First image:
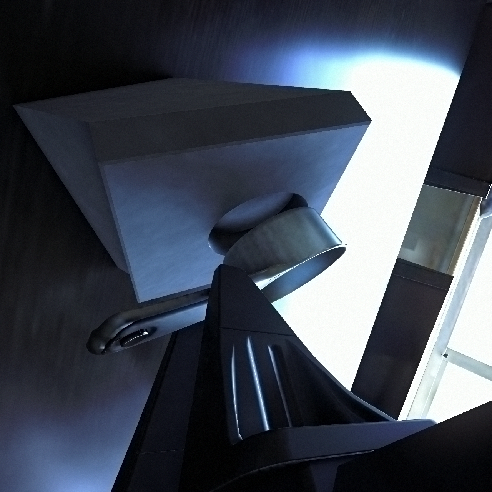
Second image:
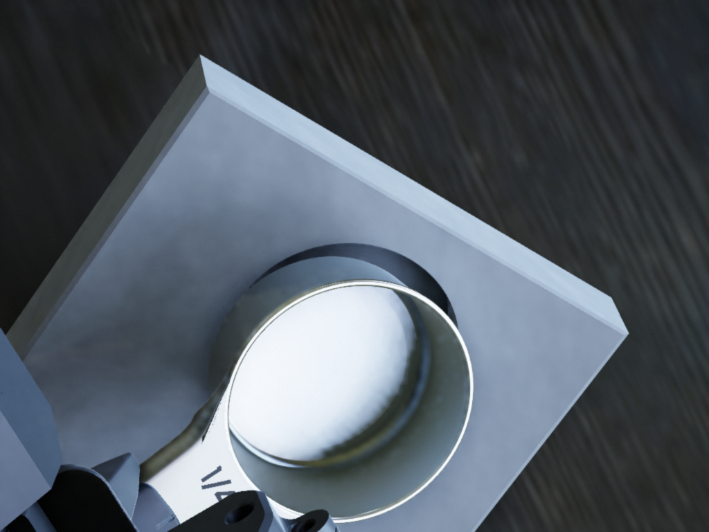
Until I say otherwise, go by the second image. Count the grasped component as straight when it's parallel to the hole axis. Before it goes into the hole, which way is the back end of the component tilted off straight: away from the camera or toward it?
The back end is tilted 3° toward the camera.
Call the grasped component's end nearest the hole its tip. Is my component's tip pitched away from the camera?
Yes.
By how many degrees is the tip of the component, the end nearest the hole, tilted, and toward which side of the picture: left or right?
11° to the left
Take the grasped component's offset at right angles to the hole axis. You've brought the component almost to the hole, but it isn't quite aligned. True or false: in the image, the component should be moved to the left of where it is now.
False
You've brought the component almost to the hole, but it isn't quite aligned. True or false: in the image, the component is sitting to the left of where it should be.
True
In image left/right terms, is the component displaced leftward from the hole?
Yes
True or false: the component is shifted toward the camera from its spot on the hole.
True
